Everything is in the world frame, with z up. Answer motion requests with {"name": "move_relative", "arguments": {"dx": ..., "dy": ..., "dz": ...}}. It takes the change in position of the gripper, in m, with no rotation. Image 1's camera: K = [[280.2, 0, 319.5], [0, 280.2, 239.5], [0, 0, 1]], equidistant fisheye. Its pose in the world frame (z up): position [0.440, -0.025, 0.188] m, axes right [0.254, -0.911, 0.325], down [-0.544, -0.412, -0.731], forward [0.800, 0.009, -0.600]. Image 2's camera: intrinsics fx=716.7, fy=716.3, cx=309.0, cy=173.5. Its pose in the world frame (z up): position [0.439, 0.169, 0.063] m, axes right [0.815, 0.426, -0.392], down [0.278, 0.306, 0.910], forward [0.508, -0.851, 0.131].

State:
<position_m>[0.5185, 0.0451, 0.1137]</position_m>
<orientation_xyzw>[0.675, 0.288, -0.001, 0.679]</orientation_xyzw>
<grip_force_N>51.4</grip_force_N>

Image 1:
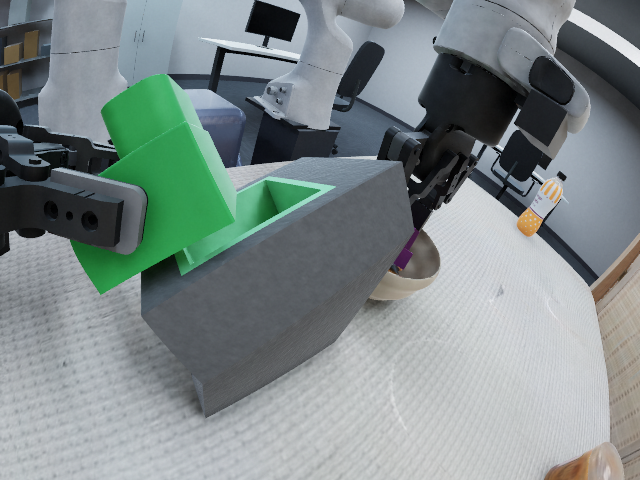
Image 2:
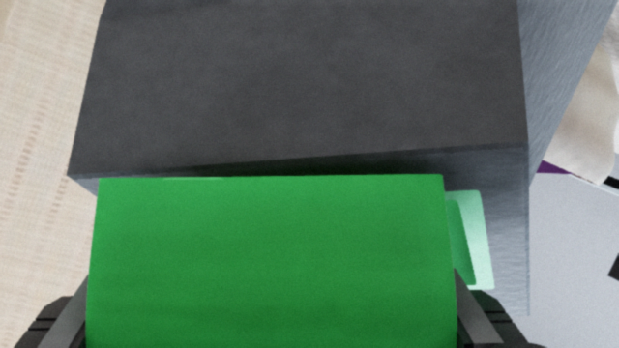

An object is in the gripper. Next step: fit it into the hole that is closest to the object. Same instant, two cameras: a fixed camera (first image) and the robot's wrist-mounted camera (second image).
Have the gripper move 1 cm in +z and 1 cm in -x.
{"name": "move_relative", "arguments": {"dx": -0.0100, "dy": 0.0000, "dz": 0.0100}}
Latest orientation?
[0.675, 0.288, -0.001, 0.679]
